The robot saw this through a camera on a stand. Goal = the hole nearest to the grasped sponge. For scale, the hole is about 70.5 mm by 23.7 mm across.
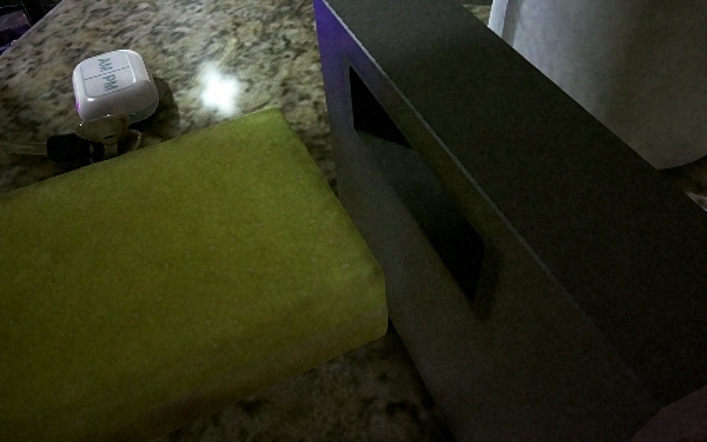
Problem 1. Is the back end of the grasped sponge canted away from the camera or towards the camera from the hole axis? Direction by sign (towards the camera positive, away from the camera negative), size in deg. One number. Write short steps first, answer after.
If it were straight, the grasped sponge would be seen about 80° from end-on
It's seen about 78° from end-on
Its back end leans 80 - 78 = 2° towards the camera, so its leading end points away from the camera
=> 2
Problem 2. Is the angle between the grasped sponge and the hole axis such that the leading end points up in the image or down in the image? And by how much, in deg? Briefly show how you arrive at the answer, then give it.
Leading end at (329, 203)
50 mm back along its center line: (129, 278)
If it were straight, that would be at (129, 275)
The difference has a component of 3.3 px down in the image
At about 4.36 px/mm, that's 3.3 / 4.36 = 0.8 mm
Its back end leans asin(0.8 / 50) = 1° that way, so its leading end points up in the image
=> 1° up
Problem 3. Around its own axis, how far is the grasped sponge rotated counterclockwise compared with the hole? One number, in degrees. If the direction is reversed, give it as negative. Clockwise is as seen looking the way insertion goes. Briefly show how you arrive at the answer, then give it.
Across its leading end, its midline runs from (324, 169) to (334, 233)
Matched to the hole, that would run from (325, 172) to (333, 230)
So it's rolled about 5° counterclockwise
=> 5
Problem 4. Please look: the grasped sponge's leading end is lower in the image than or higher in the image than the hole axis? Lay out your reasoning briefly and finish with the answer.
Leading end at (329, 203), hole at (405, 172)
Gap along the axis ≈ 20.7 mm
Pushed straight in, it lands at (404, 176)
Its miss has a component of 3.3 px down in the image
Scale that way ≈ 3.9 px/mm
Offset = 3.3 / 3.9 = 0.8 mm
=> lower
